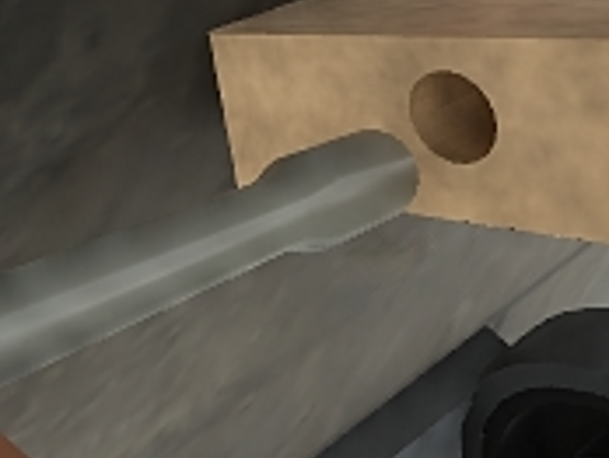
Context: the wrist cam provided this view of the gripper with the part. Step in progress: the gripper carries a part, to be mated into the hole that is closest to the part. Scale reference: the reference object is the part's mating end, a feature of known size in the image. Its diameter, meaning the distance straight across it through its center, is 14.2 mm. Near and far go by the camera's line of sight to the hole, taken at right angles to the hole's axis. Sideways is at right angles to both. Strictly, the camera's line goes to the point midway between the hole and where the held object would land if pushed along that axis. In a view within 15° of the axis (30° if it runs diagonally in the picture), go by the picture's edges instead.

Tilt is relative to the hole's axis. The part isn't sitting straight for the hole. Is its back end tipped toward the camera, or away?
Toward

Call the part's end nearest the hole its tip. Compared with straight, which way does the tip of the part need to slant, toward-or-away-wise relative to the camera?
Toward the camera

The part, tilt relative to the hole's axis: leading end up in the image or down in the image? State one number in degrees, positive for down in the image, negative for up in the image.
2

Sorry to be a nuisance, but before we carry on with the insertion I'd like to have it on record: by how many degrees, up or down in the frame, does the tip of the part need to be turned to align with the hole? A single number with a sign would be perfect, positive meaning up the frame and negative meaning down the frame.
+2°

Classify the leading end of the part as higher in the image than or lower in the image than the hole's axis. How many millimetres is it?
3 mm lower
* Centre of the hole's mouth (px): [451, 117]
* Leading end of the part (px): [374, 173]
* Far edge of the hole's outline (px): [417, 134]
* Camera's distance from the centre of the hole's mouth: 23.4 cm
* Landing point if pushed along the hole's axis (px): [457, 132]
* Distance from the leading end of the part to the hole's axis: 3 mm
